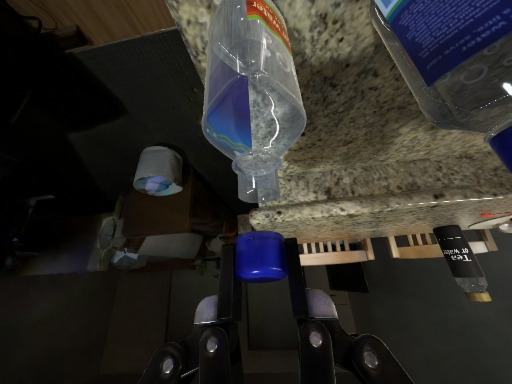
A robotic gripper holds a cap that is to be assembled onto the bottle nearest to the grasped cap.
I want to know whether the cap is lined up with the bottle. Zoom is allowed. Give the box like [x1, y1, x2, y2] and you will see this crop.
[180, 140, 340, 300]
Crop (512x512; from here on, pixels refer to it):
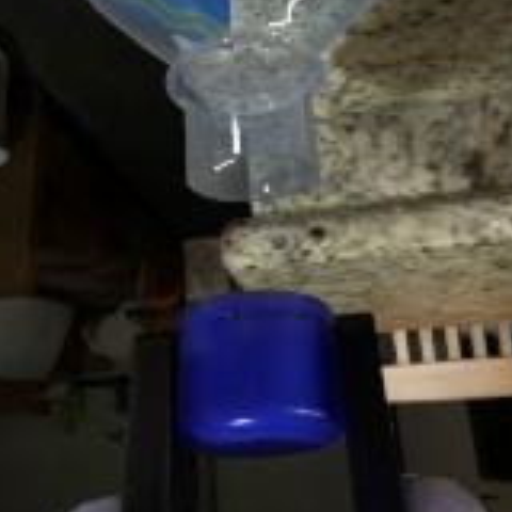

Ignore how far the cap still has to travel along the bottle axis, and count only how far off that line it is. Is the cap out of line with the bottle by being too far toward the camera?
No

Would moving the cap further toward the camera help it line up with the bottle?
Yes

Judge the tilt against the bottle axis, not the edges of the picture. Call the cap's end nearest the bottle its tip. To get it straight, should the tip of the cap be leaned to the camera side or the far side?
Lean it 12° to the camera side.

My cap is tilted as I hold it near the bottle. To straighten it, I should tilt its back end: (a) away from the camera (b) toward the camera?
a

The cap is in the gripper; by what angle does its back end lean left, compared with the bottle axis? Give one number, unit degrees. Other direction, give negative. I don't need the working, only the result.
1

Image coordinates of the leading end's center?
x=255, y=320

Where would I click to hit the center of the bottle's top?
x=253, y=178

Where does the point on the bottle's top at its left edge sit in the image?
x=186, y=183

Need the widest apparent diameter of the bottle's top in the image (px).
134 px

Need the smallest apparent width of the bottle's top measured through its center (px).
50 px

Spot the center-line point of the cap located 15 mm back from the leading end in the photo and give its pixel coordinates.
x=260, y=401

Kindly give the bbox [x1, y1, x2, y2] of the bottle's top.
[187, 150, 320, 201]

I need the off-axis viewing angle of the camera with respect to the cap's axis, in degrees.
69 deg

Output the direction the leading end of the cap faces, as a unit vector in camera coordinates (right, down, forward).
[-0.04, -0.81, 0.58]

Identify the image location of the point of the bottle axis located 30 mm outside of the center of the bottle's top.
x=266, y=344

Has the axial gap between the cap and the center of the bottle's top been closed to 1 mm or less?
no

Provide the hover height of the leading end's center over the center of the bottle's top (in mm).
24.0 mm
